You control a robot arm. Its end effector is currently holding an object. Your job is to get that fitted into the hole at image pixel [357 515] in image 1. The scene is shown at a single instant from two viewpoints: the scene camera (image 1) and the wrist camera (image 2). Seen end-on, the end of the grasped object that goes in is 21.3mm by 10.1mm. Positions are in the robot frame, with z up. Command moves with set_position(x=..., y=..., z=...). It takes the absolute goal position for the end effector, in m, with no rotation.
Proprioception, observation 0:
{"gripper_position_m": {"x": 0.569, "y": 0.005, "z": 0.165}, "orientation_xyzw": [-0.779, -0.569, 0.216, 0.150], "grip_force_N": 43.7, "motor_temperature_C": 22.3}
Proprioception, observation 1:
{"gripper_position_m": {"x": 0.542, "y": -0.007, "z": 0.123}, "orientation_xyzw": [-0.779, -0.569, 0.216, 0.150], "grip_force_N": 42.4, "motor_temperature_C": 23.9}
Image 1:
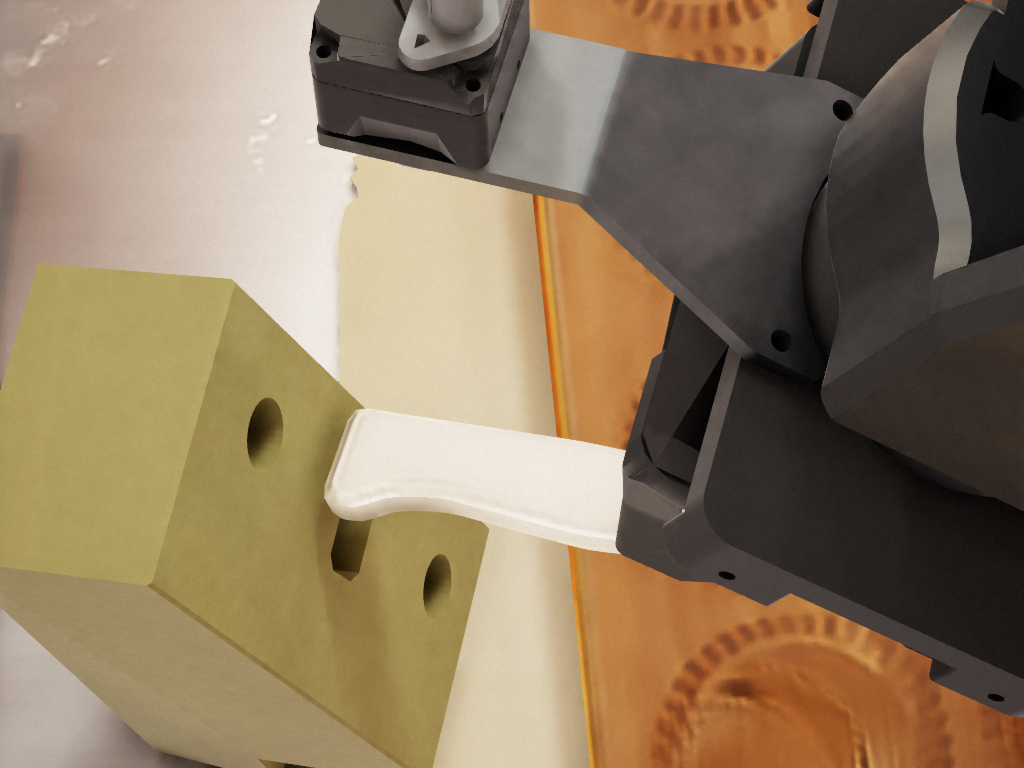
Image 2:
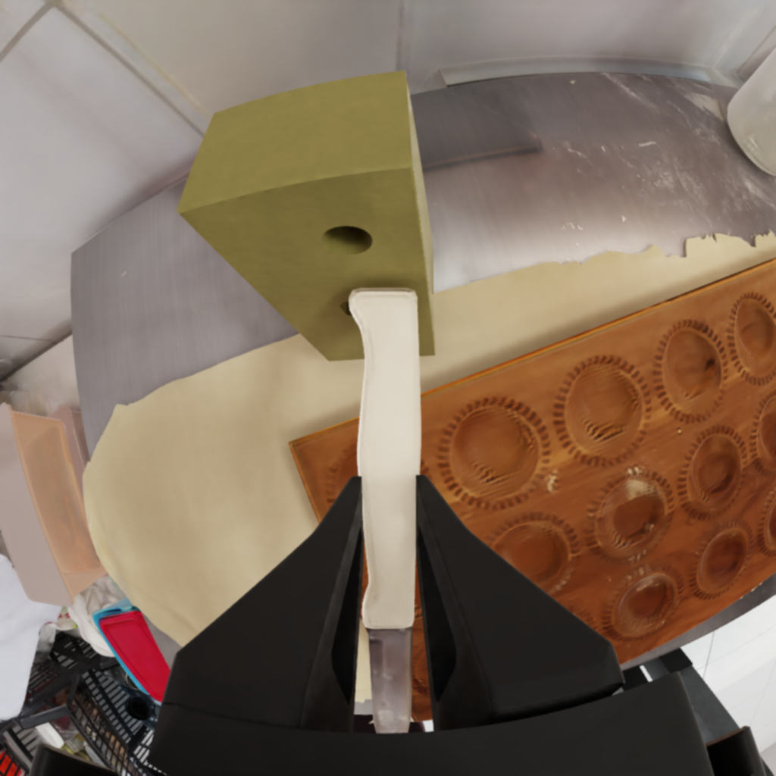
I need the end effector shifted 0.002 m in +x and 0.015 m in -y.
set_position(x=0.544, y=-0.022, z=0.123)
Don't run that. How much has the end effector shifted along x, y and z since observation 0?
{"x": -0.027, "y": -0.012, "z": -0.042}
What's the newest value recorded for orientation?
[-0.779, -0.569, 0.216, 0.150]
